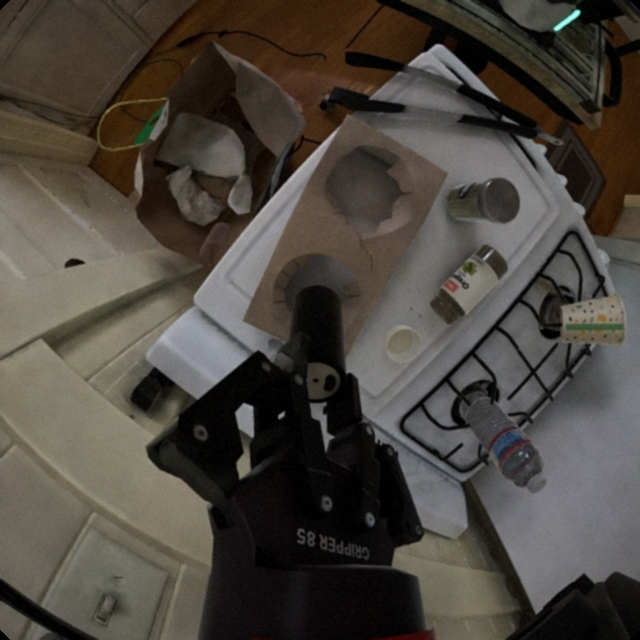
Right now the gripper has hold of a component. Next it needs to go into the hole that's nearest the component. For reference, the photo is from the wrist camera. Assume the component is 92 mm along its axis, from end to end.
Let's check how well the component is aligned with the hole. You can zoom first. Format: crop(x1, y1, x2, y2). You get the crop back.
crop(200, 220, 400, 420)
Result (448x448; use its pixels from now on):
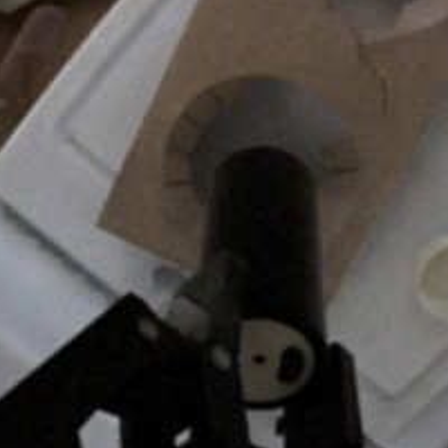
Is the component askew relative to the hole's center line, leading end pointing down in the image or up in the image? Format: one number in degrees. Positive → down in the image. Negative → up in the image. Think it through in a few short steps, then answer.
Leading end at (263, 194)
50 mm back along its center line: (260, 272)
If it were straight, that would be at (265, 238)
The difference has a component of 35.4 px down in the image
At about 3.07 px/mm, that's 35.4 / 3.07 = 11.5 mm
Its back end leans asin(11.5 / 50) = 13° that way, so its leading end points up in the image
Answer: -13
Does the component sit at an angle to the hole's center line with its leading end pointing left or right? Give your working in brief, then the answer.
Leading end at (263, 194)
50 mm back along its center line: (260, 272)
If it were straight, that would be at (265, 238)
The difference has a component of 4.9 px left
At about 3.27 px/mm, that's 4.9 / 3.27 = 1.5 mm
Its back end leans asin(1.5 / 50) = 2° that way, so its leading end points right
Answer: Right
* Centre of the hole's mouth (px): (262, 174)
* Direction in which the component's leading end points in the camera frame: [0.01, -0.52, 0.86]
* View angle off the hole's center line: 14°
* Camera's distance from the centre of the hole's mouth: 28.1 cm
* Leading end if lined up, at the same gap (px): (263, 191)
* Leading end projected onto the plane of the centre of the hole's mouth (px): (262, 177)
